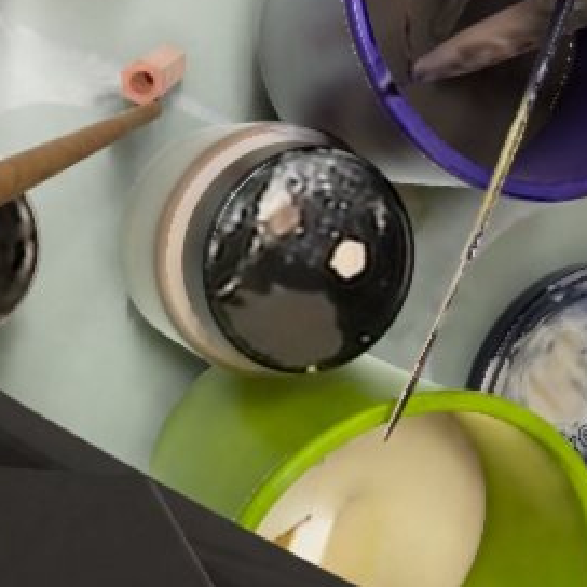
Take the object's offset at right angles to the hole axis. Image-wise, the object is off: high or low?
Low
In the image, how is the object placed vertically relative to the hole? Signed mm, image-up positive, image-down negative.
-5 mm
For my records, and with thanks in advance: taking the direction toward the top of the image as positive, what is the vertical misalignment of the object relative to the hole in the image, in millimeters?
-5 mm
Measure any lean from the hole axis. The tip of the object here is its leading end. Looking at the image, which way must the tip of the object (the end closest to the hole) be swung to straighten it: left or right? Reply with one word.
left
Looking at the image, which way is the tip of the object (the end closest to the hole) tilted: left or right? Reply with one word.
right
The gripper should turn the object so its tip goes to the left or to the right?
So the tip goes to the left.
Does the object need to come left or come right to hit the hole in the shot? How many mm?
Left, 3 mm
